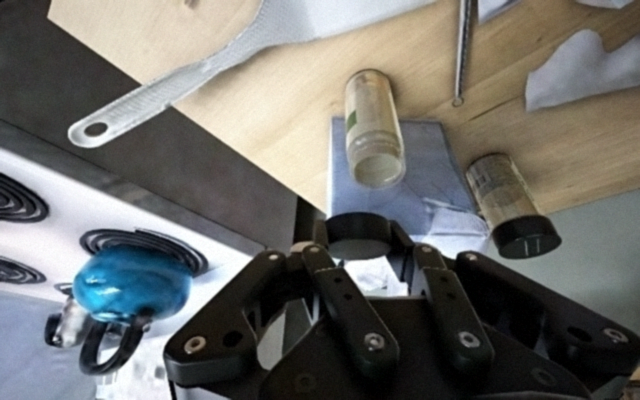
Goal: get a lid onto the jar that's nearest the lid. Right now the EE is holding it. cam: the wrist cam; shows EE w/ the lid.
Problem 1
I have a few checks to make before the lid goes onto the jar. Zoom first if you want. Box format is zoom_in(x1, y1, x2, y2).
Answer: zoom_in(280, 100, 460, 280)
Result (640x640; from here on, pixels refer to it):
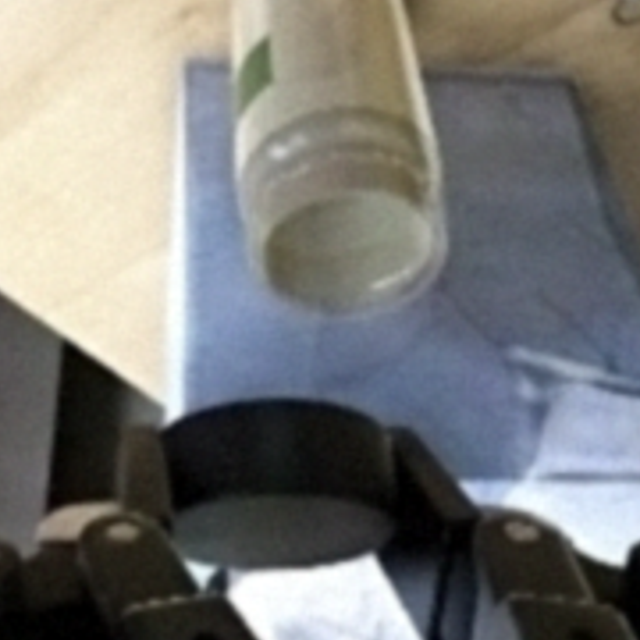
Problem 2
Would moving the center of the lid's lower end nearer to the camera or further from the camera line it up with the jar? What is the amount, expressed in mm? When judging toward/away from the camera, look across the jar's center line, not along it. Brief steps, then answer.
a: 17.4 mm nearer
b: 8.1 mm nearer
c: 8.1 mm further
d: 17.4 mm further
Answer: Leading end at (268, 450), jar at (346, 260)
Gap along the axis ≈ 35.3 mm
Pushed straight on, it lands at (260, 297)
Its miss has a component of 28.0 px further from the camera
Scale that way ≈ 3.47 px/mm
Offset = 28.0 / 3.47 = 8.1 mm
=> b
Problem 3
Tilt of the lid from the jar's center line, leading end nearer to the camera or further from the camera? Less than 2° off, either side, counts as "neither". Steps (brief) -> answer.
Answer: If it were straight, the lid would be seen about 58° from end-on
It's seen about 67° from end-on
Its rear end leans 67 - 58 = 9° further from the camera, so its leading end points nearer to the camera
=> Nearer
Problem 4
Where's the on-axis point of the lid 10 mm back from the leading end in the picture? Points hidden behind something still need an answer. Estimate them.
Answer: (272, 504)
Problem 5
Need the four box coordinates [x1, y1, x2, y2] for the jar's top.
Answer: [249, 188, 446, 322]
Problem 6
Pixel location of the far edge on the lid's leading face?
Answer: (277, 492)
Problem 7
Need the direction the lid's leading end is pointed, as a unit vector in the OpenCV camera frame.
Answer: [0.01, -0.87, 0.49]
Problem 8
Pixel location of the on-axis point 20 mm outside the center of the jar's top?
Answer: (357, 344)
